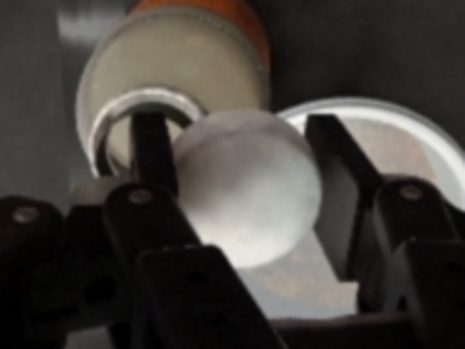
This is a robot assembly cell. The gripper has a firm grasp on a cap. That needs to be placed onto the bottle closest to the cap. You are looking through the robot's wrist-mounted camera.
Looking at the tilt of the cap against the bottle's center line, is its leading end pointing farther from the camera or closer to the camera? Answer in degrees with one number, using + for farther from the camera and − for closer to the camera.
-8
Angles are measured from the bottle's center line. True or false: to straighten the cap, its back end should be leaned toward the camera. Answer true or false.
true
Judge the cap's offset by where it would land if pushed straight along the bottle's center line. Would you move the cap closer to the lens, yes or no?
No
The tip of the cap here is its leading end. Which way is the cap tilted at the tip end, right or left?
Left
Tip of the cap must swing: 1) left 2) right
2
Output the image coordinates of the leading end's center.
(237, 180)
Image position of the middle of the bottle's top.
(154, 154)
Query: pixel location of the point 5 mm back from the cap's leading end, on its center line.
(240, 193)
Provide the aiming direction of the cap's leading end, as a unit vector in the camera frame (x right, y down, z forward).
[0.02, -0.40, 0.92]
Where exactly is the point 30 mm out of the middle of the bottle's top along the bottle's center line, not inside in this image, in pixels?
(134, 199)
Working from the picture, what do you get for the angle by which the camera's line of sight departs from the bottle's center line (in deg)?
21
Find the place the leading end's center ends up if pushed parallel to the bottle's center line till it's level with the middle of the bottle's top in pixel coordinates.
(242, 136)
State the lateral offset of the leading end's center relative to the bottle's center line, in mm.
23.5
